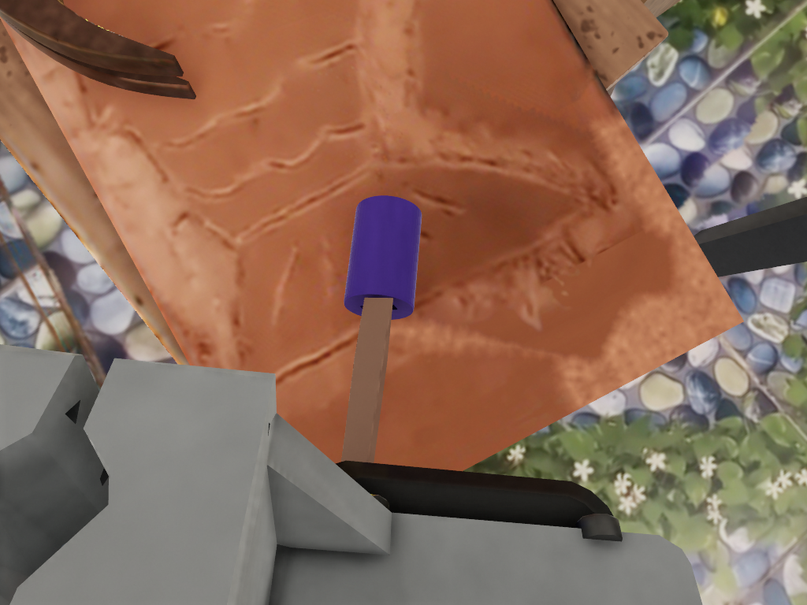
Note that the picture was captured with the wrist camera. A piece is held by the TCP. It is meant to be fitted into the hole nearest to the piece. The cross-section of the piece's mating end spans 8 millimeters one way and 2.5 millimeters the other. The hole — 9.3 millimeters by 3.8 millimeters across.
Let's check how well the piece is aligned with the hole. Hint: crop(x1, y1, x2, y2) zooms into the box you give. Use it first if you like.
crop(290, 230, 470, 410)
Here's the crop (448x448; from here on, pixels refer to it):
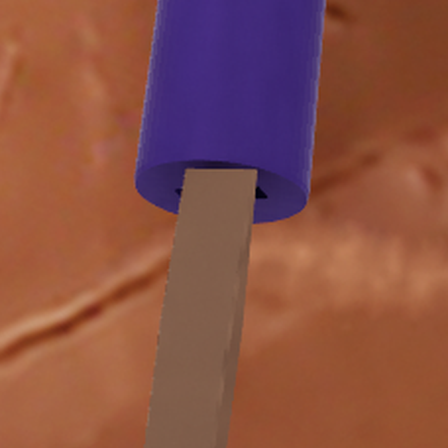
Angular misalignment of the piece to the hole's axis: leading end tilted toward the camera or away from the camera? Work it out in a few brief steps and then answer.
If it were straight, the piece would be seen about 68° from end-on
It's seen about 78° from end-on
Its tail end leans 78 - 68 = 10° away from the camera, so its leading end points toward the camera
So: toward
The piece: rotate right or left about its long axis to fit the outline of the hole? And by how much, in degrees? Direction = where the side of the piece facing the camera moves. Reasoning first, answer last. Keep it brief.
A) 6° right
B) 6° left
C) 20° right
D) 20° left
Across its leading end, its midline runs from (185, 169) to (257, 170)
Matched to the hole, that would run from (183, 168) to (259, 171)
So it's rolled about 6° left
So: A
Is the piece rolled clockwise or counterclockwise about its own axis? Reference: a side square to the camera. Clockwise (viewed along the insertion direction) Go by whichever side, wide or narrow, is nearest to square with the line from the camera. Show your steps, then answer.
Across its leading end, its midline runs from (185, 169) to (257, 170)
Square to the camera, that would run from (180, 164) to (261, 175)
So it's rolled about 31° counterclockwise
So: counterclockwise
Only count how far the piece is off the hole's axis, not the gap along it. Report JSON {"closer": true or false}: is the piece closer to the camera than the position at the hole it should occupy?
{"closer": true}
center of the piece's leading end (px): (220, 169)
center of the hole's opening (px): (221, 193)
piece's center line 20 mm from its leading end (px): (194, 376)
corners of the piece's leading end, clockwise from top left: (183, 168), (255, 169), (259, 171), (187, 170)
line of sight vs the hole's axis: 69°
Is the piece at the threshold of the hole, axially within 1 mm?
yes
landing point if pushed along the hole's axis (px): (221, 163)
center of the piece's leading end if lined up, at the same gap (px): (220, 200)
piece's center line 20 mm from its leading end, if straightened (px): (198, 370)
